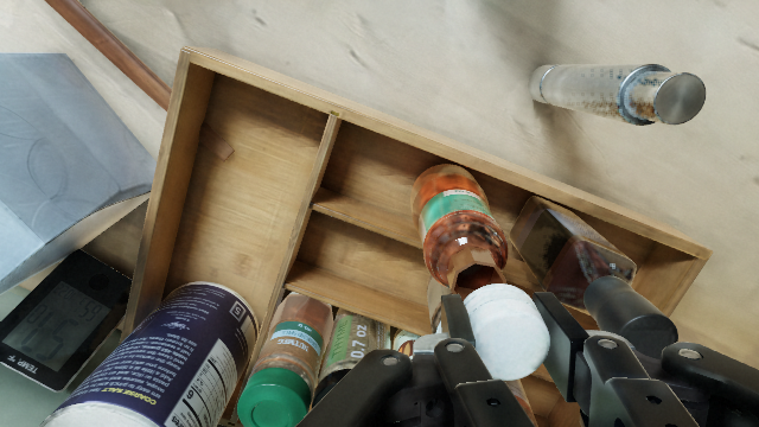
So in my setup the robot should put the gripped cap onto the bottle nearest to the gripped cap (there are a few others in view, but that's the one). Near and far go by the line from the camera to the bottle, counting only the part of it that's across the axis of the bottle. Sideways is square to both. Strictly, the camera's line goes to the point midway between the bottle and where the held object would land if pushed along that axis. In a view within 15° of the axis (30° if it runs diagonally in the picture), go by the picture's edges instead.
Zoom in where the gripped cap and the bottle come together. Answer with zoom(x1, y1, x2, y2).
zoom(400, 250, 540, 390)
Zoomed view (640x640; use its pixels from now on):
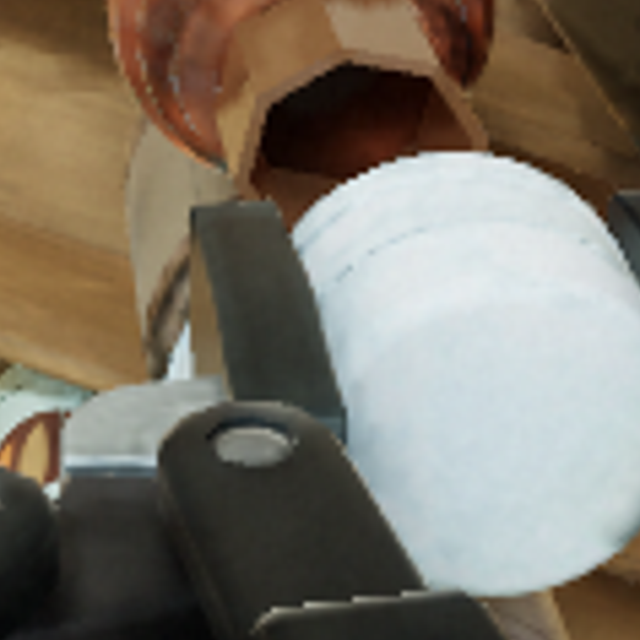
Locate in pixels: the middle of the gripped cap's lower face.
(443, 309)
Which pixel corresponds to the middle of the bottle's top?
(360, 161)
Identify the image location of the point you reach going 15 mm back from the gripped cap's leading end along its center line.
(486, 413)
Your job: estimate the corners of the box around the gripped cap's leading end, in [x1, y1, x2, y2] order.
[263, 148, 623, 462]
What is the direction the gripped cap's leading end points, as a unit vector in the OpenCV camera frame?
[0.03, -0.30, 0.95]
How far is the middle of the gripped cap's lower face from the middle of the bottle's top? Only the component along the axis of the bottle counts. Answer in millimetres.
27 mm
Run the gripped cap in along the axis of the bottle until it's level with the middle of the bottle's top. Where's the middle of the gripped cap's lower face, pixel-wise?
(379, 155)
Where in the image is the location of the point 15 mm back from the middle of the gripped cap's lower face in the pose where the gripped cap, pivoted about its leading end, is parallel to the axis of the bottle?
(486, 416)
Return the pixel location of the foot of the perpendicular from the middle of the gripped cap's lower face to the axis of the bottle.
(420, 316)
